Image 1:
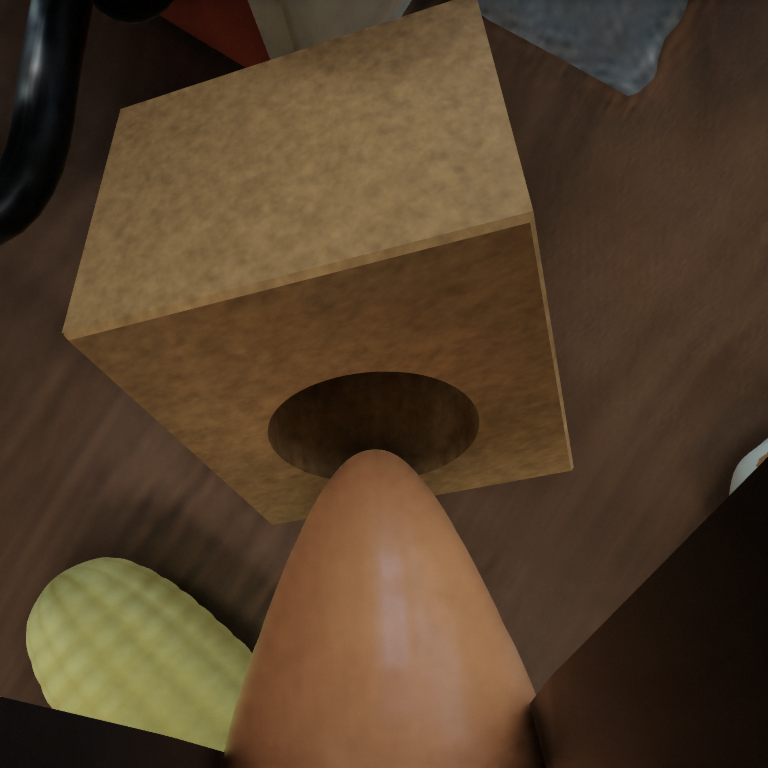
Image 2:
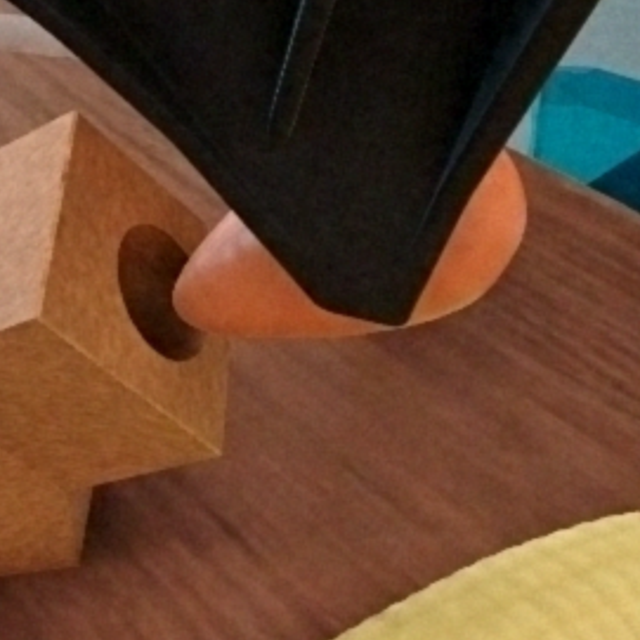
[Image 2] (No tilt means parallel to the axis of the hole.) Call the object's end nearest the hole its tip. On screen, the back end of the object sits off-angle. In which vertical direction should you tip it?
Down
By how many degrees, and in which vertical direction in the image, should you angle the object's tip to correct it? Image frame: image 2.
3.3° up
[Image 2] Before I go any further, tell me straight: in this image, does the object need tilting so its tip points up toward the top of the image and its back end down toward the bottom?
Yes
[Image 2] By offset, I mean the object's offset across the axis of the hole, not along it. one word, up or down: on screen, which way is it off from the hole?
down
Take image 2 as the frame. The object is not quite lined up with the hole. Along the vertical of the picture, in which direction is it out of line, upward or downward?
Downward
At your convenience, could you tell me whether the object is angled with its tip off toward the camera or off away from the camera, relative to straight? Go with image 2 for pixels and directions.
Away
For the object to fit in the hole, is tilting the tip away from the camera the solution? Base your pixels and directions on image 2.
No
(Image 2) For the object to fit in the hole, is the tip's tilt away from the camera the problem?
Yes
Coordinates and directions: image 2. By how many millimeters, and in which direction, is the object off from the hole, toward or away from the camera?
2 mm away from the camera
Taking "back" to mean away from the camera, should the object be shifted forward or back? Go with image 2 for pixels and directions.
forward
